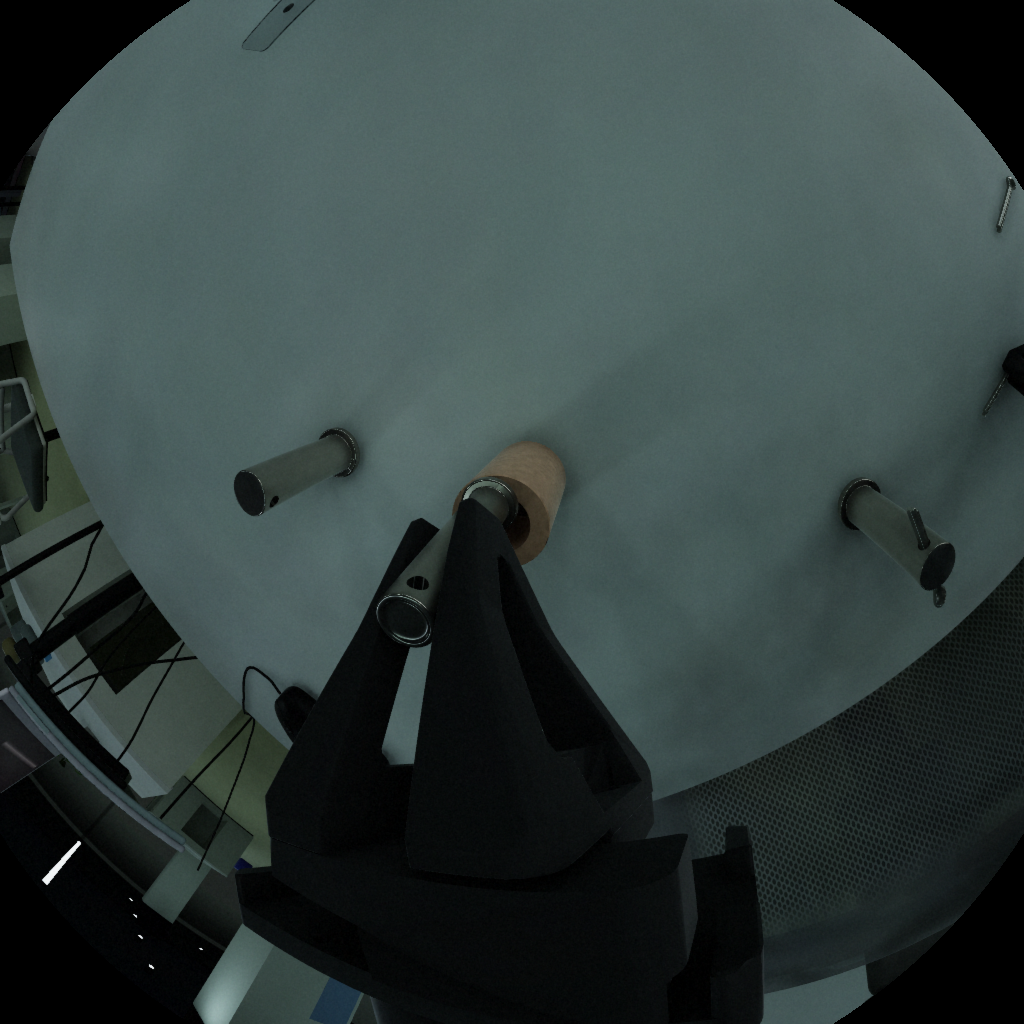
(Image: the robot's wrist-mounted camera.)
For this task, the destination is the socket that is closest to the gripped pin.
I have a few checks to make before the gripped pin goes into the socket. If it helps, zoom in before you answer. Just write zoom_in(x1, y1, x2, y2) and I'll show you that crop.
zoom_in(340, 400, 570, 630)
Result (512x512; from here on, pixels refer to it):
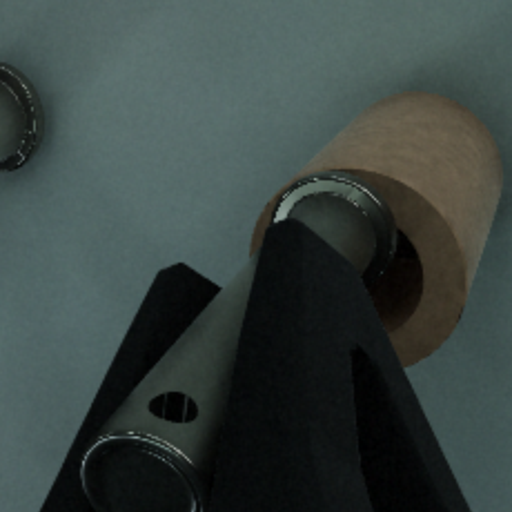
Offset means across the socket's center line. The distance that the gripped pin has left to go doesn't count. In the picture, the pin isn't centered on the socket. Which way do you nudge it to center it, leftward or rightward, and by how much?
Rightward, 2.6 mm
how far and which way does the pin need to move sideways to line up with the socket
2.6 mm right
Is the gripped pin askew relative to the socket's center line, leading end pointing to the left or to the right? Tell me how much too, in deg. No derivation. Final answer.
0°
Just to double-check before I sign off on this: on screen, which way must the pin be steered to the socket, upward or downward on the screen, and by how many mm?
Downward, 6.9 mm
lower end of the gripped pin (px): (335, 230)
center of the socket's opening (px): (354, 275)
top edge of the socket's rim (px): (353, 209)
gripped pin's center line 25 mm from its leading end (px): (280, 305)
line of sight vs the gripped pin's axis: 26°
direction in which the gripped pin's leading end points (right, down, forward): [0.21, -0.37, 0.90]
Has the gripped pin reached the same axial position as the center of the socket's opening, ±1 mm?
yes
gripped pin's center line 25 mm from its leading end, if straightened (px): (279, 303)
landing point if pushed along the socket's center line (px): (336, 229)
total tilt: 1°
